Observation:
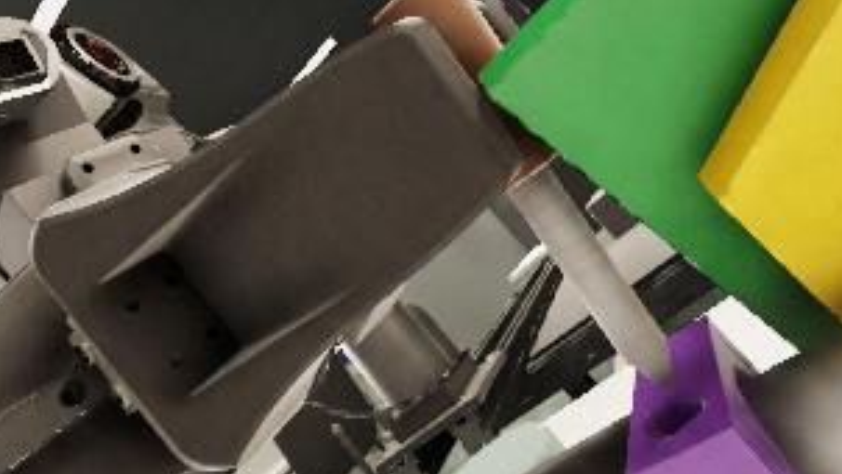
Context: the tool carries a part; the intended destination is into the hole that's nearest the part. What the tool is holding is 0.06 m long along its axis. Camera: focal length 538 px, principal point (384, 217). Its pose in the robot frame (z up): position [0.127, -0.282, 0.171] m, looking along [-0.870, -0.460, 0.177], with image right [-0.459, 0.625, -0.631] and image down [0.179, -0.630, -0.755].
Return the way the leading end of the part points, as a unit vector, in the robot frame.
[-0.19, -0.18, -0.97]
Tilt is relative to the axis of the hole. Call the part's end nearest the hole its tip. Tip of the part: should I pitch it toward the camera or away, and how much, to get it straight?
Toward, 14°
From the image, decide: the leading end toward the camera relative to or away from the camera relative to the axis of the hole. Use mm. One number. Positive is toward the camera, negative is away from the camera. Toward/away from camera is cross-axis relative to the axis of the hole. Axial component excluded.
-2.6
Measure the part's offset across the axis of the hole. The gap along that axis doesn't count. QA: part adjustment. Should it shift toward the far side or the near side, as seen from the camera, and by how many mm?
Near side, 2.6 mm
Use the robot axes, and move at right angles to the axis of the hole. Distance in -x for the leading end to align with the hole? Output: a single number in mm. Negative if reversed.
-3.1
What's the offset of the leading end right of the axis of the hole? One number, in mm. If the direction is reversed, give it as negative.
2.1
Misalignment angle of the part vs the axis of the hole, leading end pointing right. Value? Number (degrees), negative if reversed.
-7
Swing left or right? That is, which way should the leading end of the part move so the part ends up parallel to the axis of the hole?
Right
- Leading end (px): (667, 383)
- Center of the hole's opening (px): (672, 413)
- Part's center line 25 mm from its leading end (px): (562, 230)
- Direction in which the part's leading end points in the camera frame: [0.58, 0.81, 0.08]
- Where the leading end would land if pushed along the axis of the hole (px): (680, 397)
